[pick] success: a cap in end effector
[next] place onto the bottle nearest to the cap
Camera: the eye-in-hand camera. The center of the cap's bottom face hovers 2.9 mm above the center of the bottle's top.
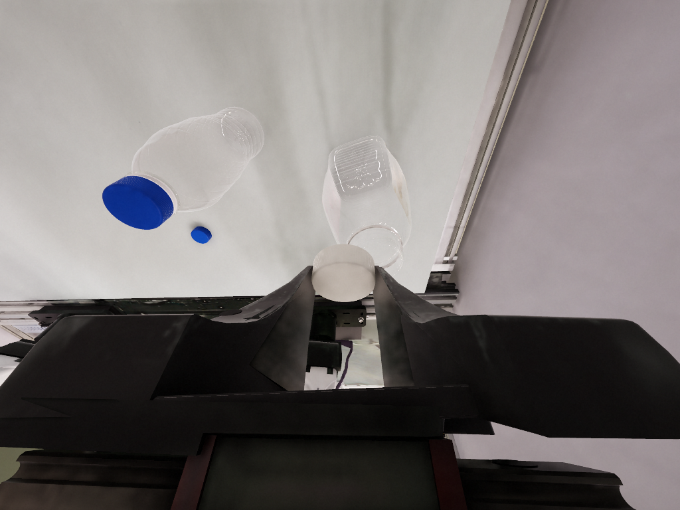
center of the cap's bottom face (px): [343, 266]
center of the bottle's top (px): [376, 263]
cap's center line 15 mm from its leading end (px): [343, 283]
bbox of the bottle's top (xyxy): [350, 242, 403, 282]
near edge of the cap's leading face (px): [340, 243]
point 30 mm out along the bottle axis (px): [382, 296]
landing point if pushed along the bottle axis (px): [343, 263]
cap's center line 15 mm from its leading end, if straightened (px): [343, 282]
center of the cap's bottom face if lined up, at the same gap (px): [377, 266]
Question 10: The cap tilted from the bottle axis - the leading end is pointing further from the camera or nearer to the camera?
nearer
